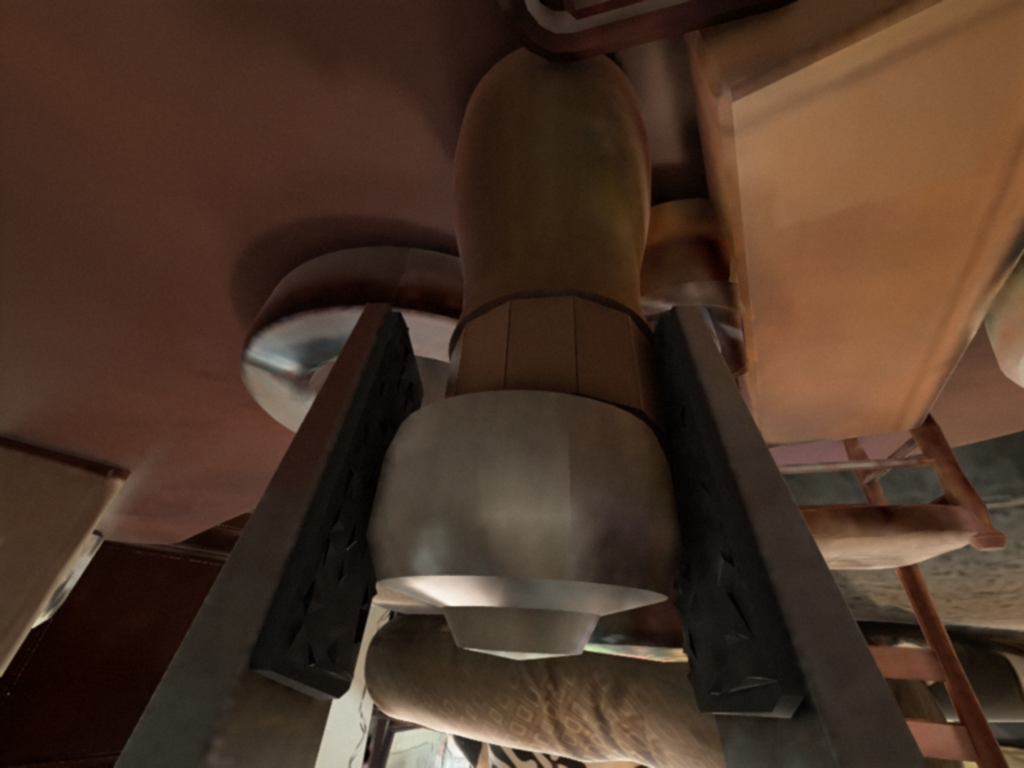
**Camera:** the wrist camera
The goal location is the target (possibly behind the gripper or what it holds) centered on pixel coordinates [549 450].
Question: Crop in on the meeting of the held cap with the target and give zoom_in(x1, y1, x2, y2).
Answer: zoom_in(160, 170, 710, 720)
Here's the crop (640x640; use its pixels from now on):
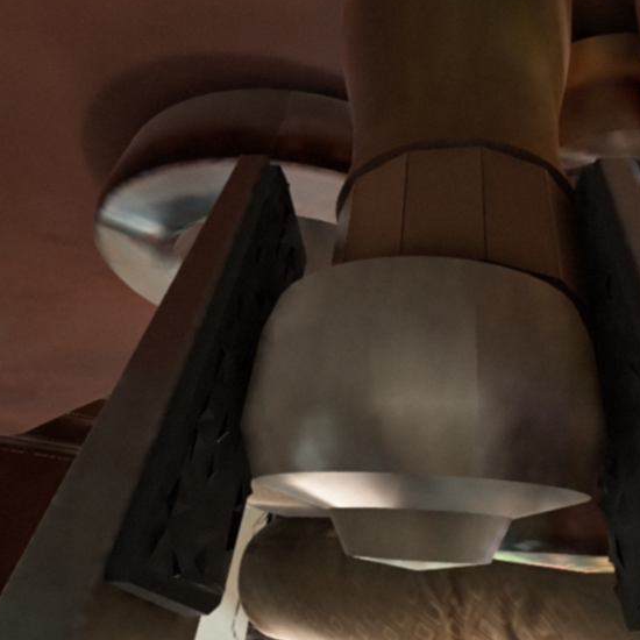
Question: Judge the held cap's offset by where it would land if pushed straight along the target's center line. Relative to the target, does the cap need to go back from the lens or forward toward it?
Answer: Back from the lens, 1.8 mm.
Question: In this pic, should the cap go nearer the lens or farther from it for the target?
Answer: Farther
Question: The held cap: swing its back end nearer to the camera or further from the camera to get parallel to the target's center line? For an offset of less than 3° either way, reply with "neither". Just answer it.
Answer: neither
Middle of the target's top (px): (453, 326)
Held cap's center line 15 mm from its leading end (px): (421, 448)
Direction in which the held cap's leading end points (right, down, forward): [0.05, -0.85, 0.53]
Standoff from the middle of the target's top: 1.7 mm
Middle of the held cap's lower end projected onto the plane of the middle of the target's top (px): (425, 320)
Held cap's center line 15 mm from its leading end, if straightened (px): (420, 448)
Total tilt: 1°
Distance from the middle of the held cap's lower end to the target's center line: 4.3 mm
